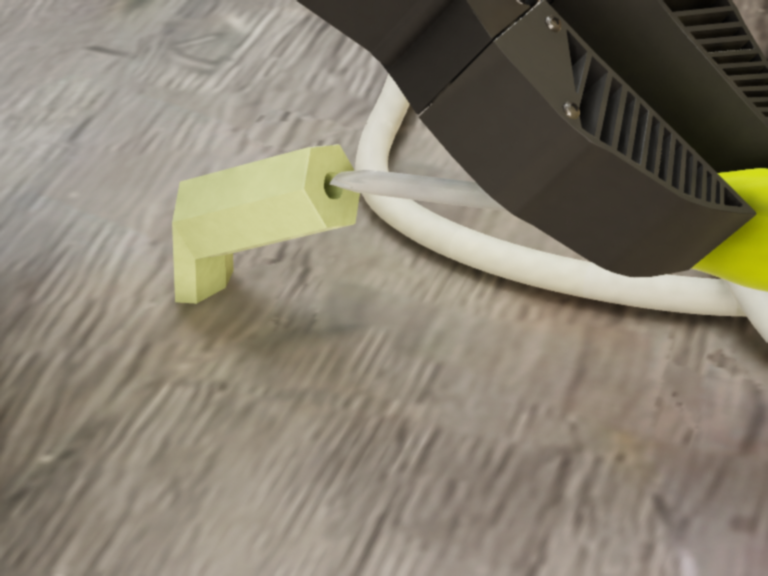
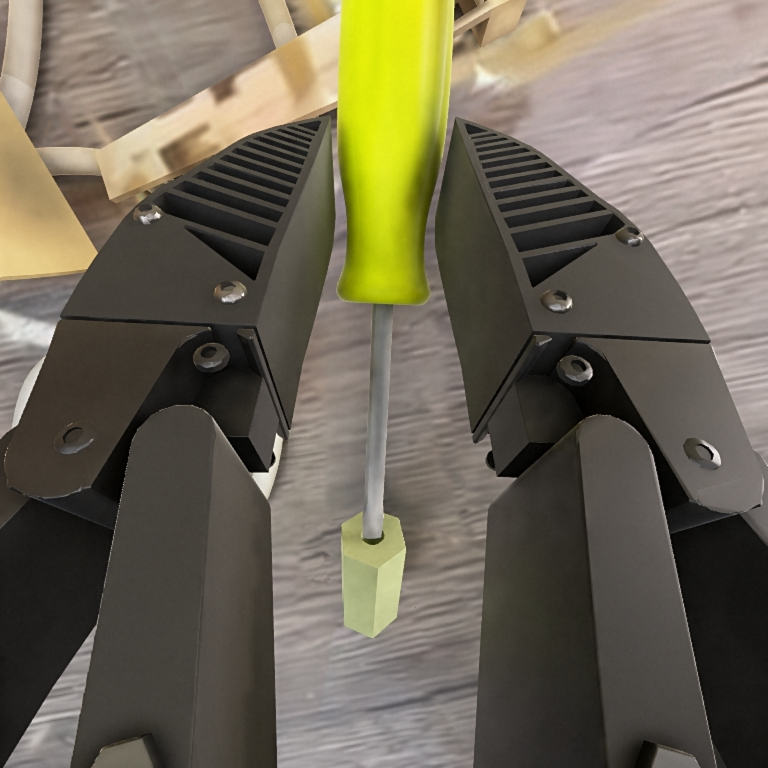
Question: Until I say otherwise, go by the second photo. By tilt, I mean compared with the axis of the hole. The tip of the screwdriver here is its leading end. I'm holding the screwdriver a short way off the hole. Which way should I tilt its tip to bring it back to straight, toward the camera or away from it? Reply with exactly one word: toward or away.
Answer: away

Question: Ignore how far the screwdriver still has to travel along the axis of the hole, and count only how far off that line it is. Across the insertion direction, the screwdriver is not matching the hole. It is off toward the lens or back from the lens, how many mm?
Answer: Toward the lens, 2 mm.
